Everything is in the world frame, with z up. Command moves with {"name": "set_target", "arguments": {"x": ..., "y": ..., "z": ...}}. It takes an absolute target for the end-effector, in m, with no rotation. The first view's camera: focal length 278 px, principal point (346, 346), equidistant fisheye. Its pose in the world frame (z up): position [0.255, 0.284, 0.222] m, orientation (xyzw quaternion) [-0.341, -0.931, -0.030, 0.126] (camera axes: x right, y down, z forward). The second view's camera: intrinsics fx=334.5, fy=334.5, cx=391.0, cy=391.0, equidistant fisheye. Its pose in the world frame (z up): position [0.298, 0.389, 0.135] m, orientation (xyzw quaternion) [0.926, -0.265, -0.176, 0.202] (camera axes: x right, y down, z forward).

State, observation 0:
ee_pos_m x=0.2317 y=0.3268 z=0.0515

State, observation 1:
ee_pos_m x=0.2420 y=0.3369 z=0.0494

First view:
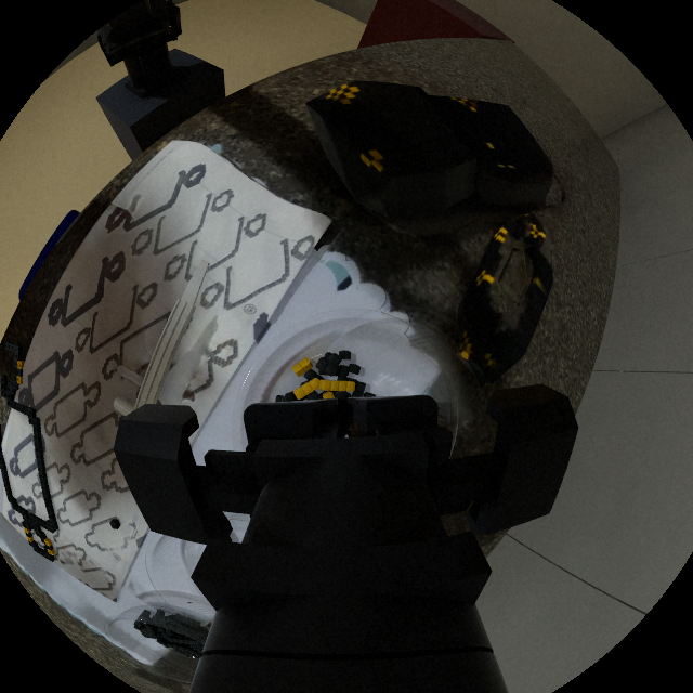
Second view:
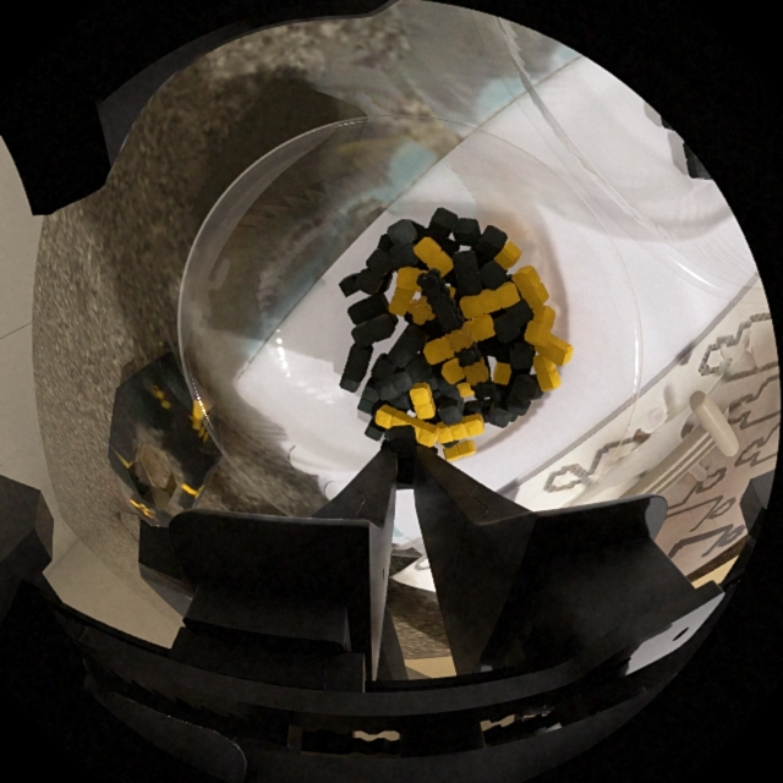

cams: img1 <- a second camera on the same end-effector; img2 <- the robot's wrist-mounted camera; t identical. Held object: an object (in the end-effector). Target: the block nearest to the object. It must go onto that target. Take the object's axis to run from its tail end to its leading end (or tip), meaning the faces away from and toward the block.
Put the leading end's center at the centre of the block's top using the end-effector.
{"name": "set_target", "arguments": {"x": 0.2439, "y": 0.3364, "z": 0.0182}}

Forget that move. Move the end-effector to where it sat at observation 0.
{"name": "set_target", "arguments": {"x": 0.2317, "y": 0.3268, "z": 0.0515}}
